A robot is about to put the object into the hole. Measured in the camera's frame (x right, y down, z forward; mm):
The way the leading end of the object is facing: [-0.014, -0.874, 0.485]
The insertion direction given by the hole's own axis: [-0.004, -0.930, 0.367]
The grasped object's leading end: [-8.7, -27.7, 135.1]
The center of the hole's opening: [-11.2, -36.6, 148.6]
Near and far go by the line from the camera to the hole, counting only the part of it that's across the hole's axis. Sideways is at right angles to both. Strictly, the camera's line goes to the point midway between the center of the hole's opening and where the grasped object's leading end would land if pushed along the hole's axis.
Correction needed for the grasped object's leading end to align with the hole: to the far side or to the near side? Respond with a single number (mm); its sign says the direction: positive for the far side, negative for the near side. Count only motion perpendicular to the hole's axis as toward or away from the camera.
+9
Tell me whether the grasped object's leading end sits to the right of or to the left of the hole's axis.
right
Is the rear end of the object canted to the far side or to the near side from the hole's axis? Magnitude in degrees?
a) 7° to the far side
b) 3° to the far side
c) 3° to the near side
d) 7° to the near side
d
